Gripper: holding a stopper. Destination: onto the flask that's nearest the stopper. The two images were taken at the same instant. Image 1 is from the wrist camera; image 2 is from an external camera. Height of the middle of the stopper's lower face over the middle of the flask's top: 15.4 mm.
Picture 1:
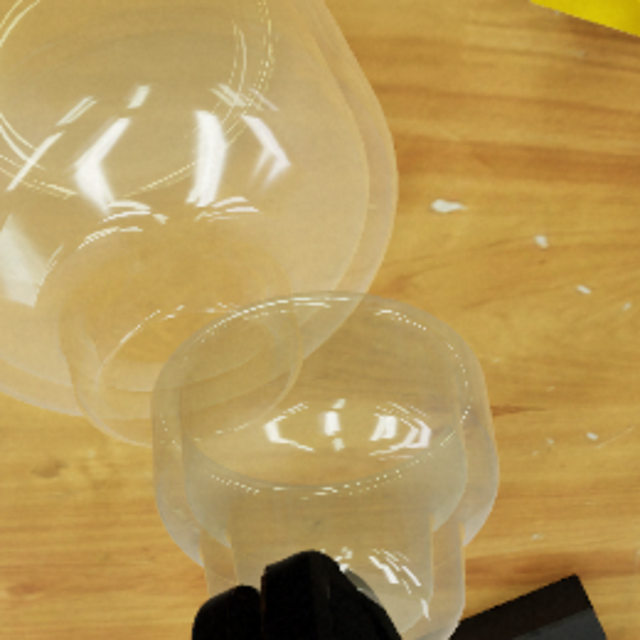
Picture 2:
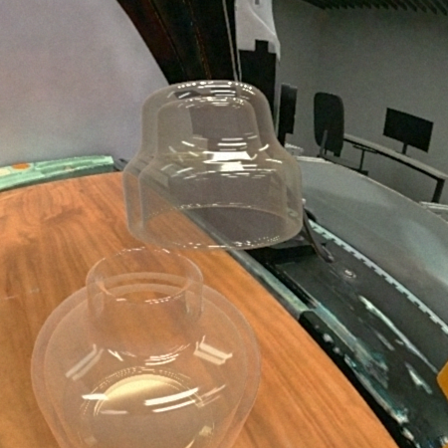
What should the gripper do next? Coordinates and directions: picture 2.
Tilt the stopper's tail end 7.3° to the right and 7.7° nearer to the camera, pivoting on its leading end. Shift the stopper 17 mm to the left and 3 mm further from the camera. Then guide it straight on.
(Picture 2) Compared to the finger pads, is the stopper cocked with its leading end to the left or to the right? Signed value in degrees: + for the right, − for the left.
0.2
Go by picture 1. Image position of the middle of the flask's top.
[193, 381]
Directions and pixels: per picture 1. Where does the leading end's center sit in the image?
[316, 398]
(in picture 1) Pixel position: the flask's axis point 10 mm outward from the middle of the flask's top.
[208, 441]
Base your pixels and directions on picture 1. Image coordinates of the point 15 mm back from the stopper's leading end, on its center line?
[327, 508]
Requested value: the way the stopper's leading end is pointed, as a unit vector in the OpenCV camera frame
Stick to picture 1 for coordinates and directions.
[-0.01, -0.66, 0.75]
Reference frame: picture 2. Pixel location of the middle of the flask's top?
[144, 270]
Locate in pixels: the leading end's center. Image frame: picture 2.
[215, 223]
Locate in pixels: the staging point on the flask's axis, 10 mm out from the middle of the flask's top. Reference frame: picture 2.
[143, 235]
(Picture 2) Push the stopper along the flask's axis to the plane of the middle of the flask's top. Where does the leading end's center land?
[208, 280]
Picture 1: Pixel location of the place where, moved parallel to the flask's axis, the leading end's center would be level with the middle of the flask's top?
[284, 304]
